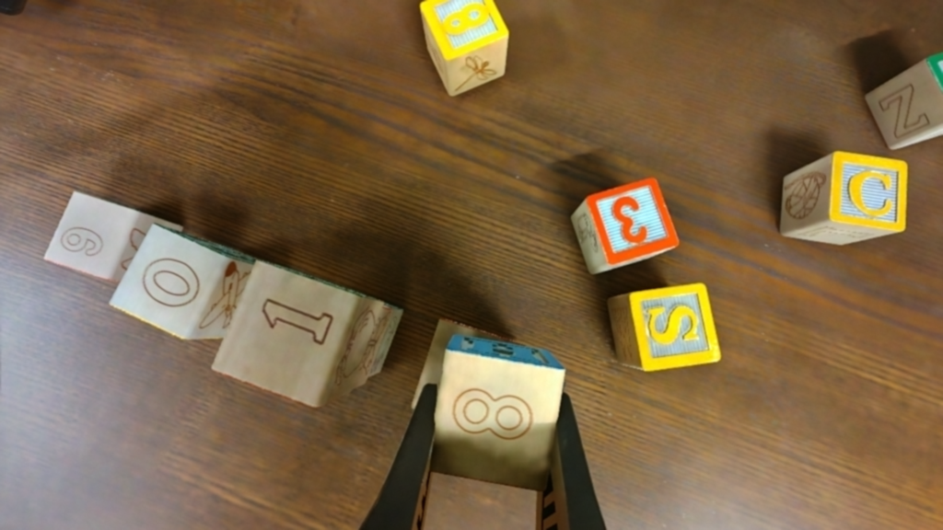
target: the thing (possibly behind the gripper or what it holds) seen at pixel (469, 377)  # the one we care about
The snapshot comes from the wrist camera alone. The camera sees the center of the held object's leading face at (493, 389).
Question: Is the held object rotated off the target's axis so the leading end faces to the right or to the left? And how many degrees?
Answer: 1° right

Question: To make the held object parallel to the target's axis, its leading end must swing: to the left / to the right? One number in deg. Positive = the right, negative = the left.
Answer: -1

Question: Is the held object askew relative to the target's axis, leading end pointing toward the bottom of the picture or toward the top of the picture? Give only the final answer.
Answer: up

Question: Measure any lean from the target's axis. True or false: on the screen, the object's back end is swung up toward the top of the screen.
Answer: False

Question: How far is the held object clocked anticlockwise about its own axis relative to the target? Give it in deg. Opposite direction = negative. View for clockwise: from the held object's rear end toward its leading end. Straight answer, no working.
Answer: 8

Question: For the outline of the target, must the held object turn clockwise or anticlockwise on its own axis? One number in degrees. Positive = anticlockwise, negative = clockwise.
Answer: -8

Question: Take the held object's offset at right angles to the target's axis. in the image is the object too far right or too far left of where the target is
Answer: too far right

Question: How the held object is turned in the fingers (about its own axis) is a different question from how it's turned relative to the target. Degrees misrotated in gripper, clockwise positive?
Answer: +5°

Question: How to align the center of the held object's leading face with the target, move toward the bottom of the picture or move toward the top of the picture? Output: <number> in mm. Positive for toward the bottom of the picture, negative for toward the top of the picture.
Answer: -3

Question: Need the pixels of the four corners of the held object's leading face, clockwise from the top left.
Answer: (454, 333), (548, 349), (532, 446), (438, 430)

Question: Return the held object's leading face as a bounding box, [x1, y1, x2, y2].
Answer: [438, 333, 548, 446]

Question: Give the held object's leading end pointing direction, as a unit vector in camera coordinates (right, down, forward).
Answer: [0.03, 0.04, 1.00]

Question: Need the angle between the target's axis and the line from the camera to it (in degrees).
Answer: 6

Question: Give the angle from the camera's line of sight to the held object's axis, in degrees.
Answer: 14

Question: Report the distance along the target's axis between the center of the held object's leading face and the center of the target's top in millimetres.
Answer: Hard to tell when looking along the axis: roughly 0 to 7 mm. A side view would settle it.

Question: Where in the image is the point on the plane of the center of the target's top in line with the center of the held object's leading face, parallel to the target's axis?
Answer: (492, 388)
